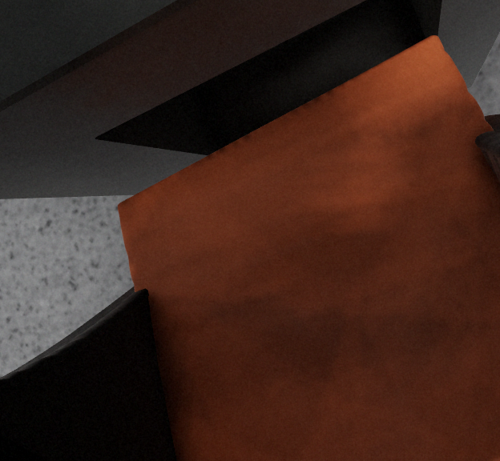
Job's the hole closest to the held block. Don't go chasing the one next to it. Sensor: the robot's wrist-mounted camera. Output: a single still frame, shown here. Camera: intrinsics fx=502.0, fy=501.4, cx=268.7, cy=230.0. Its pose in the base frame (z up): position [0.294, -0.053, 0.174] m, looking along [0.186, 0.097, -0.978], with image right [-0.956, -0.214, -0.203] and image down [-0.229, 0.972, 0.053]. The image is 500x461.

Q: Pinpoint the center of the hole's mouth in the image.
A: (294, 93)
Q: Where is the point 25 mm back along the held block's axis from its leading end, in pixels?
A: (355, 288)
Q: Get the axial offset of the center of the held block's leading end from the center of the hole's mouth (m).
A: 0.0208
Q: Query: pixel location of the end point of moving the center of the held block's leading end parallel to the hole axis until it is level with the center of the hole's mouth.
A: (281, 98)
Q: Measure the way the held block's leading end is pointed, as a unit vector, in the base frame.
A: [0.55, -0.75, -0.36]
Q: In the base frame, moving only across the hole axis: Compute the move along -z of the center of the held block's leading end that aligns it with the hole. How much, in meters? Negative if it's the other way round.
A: 0.0008
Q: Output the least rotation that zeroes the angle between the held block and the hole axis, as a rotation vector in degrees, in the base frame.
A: [-18, -12, -2]
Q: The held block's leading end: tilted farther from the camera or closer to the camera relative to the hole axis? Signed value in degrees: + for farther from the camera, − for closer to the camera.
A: 21
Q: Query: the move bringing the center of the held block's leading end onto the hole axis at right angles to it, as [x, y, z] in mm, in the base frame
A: [-2.5, -1.7, -0.8]
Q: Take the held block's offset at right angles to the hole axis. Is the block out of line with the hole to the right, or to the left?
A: left
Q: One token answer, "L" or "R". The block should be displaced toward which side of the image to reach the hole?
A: R
